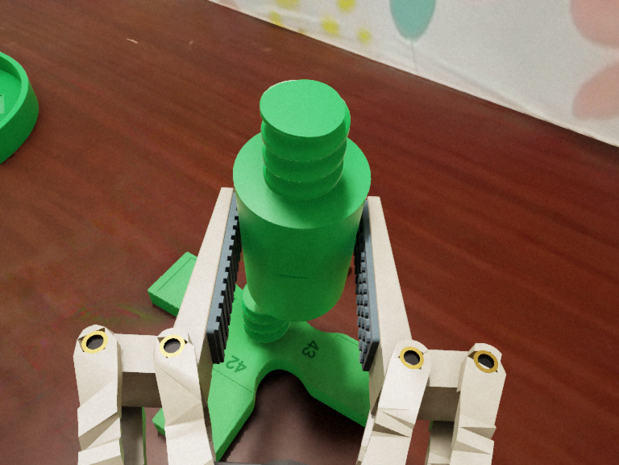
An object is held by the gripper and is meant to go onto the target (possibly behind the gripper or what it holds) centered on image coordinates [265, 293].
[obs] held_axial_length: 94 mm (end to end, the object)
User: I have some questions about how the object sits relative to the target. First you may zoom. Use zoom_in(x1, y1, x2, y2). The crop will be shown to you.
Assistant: zoom_in(120, 100, 440, 420)
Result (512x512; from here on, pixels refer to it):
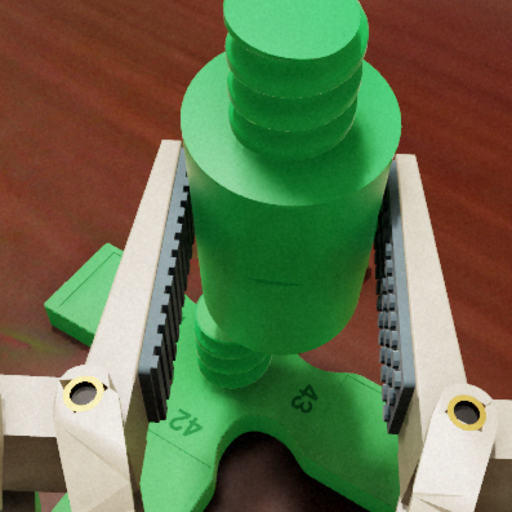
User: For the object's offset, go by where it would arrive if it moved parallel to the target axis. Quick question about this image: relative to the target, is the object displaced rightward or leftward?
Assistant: It's displaced rightward.
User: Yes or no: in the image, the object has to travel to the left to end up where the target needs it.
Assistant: Yes
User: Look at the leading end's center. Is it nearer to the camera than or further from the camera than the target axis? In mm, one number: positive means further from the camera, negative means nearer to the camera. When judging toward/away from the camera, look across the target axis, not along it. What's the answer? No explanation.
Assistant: -6
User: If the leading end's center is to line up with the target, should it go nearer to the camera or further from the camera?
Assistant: Further
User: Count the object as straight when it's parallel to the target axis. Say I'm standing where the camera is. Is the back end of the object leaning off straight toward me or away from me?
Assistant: Toward
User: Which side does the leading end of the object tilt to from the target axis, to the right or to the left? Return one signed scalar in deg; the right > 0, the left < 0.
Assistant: 0
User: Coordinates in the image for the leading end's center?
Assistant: (281, 280)
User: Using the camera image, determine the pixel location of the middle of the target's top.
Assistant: (232, 310)
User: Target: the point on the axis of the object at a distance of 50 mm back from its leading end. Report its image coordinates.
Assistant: (288, 167)
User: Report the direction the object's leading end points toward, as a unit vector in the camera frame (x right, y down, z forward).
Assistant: [-0.05, 0.55, 0.83]
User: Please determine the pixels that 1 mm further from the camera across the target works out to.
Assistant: 2.8
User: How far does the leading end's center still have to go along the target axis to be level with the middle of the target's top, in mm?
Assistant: 21 mm
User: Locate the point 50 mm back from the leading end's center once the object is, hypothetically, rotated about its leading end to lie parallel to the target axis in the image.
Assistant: (287, 139)
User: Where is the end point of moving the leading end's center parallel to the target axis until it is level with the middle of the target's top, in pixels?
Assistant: (279, 325)
